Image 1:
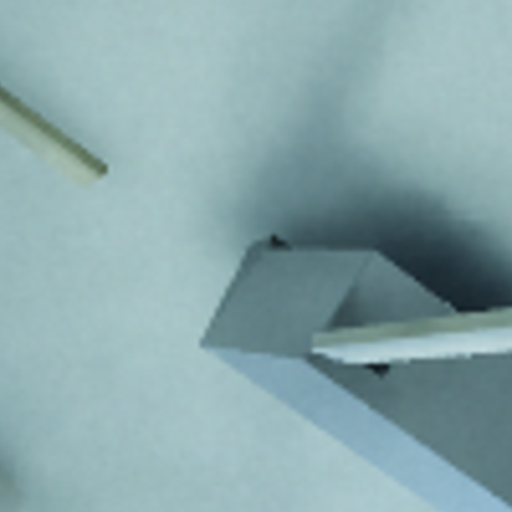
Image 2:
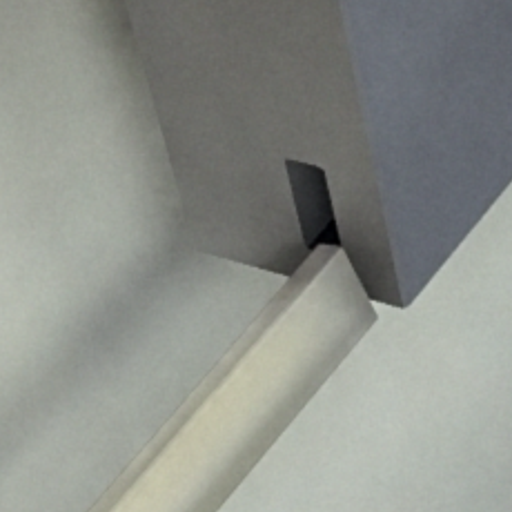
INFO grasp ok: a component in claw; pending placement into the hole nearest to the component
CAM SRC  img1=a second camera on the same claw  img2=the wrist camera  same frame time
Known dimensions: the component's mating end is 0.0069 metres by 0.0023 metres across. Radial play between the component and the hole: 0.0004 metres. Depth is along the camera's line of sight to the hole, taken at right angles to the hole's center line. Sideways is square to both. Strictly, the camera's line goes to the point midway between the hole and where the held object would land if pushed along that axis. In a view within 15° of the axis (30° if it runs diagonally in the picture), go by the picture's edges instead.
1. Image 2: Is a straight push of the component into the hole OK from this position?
Not yet. Swing the component's rear end 4.5° towards the camera, pivoting on its leading end. Turn it 13.5° clockwise, as seen from its rear end. Shift the component 4.9 mm left and 2.2 mm towards the camera. Then slide it straight in.
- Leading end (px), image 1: (333, 348)
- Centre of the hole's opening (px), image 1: (367, 352)
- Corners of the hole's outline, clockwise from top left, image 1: (352, 327), (395, 358), (382, 378), (339, 347)
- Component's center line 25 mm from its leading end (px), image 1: (405, 342)
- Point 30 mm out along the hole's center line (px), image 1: (460, 364)
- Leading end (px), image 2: (348, 281)
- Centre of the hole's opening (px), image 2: (314, 209)
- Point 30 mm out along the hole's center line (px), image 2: (48, 511)
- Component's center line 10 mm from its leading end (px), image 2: (261, 380)
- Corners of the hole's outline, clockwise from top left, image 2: (283, 157), (323, 167), (344, 259), (305, 248)
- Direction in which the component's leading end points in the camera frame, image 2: [0.59, -0.69, 0.42]
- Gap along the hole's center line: 1.0 mm
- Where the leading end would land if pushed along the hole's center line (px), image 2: (356, 272)
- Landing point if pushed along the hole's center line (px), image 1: (330, 348)
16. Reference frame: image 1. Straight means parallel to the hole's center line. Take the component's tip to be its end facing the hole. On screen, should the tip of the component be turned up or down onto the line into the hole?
up
